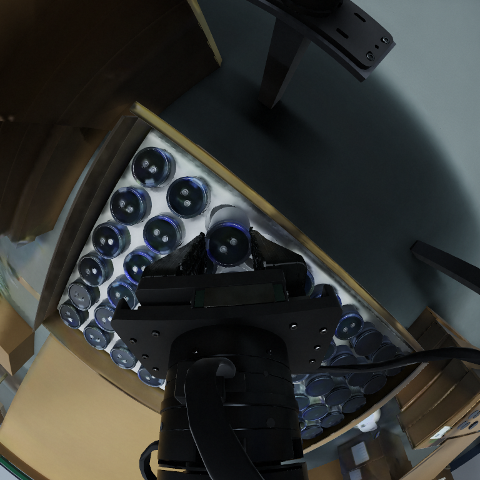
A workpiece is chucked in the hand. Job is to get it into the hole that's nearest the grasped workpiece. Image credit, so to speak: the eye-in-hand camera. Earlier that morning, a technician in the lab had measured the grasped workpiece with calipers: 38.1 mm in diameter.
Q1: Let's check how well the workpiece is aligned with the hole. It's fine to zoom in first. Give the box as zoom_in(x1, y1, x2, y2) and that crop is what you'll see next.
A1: zoom_in(190, 190, 290, 290)
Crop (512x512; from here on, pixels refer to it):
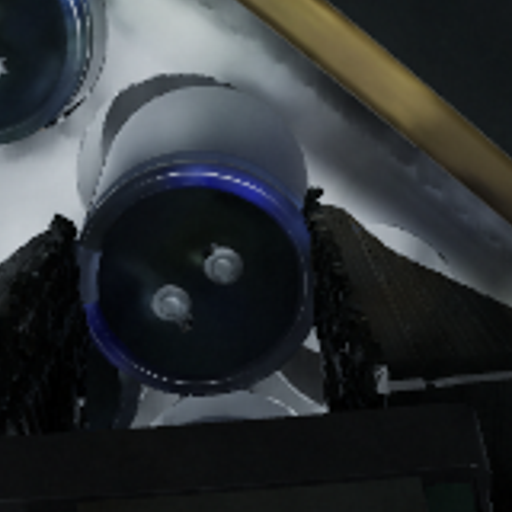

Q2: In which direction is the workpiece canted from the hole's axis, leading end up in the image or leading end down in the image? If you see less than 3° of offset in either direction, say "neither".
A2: Up

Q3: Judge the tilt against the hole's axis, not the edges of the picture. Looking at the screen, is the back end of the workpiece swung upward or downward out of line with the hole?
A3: downward

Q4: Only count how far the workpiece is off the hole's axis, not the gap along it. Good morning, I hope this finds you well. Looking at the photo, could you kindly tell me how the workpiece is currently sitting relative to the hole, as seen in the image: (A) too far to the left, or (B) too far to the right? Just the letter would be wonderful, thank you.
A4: B

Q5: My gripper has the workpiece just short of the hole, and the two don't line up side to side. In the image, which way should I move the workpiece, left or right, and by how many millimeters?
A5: Left, 5 mm
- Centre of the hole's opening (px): (180, 176)
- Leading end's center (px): (205, 183)
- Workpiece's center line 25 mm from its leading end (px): (201, 229)
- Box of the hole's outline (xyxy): [78, 74, 281, 274]
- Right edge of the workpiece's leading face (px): (307, 183)
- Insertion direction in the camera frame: [0.01, -0.25, 0.97]
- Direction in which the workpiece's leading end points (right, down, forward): [-0.01, -0.37, 0.93]
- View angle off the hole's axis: 12°

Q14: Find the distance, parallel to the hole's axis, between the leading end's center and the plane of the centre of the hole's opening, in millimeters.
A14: Unclear from nearly end-on: roughly 0 to 23 mm. A side view would help.
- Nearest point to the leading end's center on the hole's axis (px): (178, 181)
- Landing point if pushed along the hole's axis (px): (206, 178)
